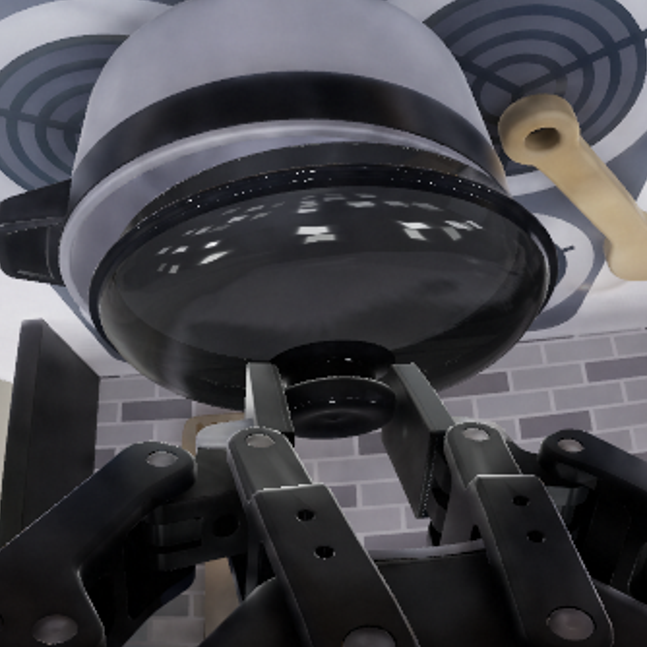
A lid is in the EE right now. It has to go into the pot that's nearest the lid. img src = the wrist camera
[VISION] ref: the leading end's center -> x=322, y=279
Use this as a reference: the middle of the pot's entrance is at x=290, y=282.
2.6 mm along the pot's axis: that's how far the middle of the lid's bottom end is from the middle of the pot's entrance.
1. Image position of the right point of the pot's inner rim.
x=503, y=268
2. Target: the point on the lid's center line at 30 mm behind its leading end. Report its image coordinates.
x=331, y=387
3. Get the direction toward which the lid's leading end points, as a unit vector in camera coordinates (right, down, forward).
[0.01, -0.89, 0.45]
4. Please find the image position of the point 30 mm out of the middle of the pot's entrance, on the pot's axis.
x=296, y=387
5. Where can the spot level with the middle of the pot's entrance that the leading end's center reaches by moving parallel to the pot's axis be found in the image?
x=322, y=271
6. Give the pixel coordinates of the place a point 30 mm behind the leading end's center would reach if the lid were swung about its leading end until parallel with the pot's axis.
x=331, y=387
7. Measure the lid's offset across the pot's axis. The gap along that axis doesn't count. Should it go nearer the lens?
No
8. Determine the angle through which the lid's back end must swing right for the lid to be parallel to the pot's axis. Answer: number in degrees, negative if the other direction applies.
-0.4
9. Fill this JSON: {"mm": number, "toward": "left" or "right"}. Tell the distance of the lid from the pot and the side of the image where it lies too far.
{"mm": 8.6, "toward": "right"}
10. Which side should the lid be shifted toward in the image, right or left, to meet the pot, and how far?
Left, 8.6 mm
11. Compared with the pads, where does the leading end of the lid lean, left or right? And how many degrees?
Right, 0.4 degrees
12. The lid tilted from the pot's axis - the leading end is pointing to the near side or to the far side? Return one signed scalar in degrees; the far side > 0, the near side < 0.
0.4
